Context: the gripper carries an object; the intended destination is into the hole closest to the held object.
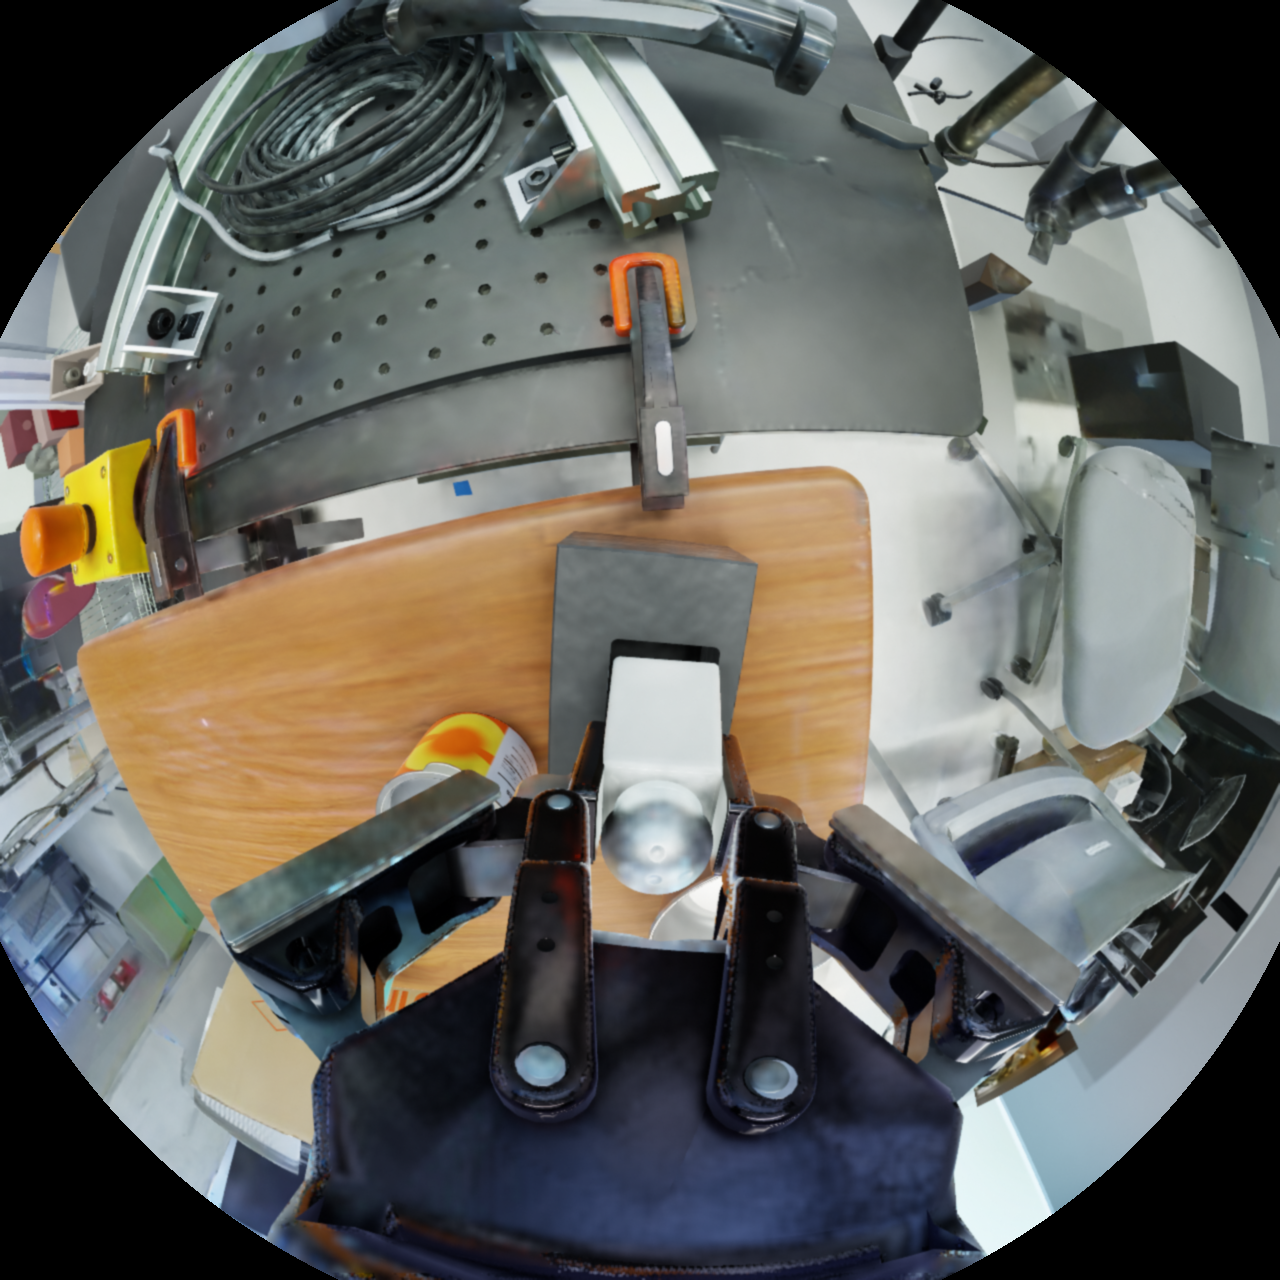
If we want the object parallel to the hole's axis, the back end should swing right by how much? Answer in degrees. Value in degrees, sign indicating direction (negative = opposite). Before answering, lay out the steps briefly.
Leading end at [663, 705]
50 mm back along its center line: [658, 796]
If it were straight, that would be at [676, 786]
The difference has a component of 18.7 px left
At about 3.88 px/mm, that's 18.7 / 3.88 = 4.8 mm
Its back end leans asin(4.8 / 50) = 6° that way, so its leading end points right
Final answer: 6
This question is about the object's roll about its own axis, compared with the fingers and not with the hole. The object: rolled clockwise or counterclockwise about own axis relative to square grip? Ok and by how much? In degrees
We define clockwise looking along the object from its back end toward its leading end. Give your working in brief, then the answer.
Across its leading end, its midline runs from [612, 701] to [713, 708]
Square in the fingers, that would run from [612, 699] to [713, 709]
So it's rolled about 2° counterclockwise
Final answer: 2° counterclockwise
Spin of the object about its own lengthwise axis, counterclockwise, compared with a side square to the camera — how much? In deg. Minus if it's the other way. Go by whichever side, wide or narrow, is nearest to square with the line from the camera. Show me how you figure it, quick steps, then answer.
Across its leading end, its midline runs from [612, 701] to [713, 708]
Square to the camera, that would run from [612, 702] to [713, 706]
So it's rolled about 2° clockwise
Final answer: -2
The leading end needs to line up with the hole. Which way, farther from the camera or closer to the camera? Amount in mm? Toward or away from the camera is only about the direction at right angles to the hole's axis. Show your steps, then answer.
Leading end at [663, 705], hole at [660, 694]
Gap along the axis ≈ 3.8 mm
Pushed straight in, it lands at [662, 700]
Its miss has a component of 6.8 px farther from the camera
Scale that way ≈ 2.56 px/mm
Offset = 6.8 / 2.56 = 2.7 mm
Final answer: 2.7 mm closer
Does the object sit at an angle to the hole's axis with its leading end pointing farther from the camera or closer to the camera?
closer
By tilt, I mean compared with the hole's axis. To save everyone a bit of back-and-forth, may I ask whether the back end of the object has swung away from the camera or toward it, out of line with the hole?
Away
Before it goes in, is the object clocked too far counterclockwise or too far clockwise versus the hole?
counterclockwise
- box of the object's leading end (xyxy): [611, 654, 719, 750]
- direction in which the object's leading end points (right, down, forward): [0.06, -0.36, 0.93]
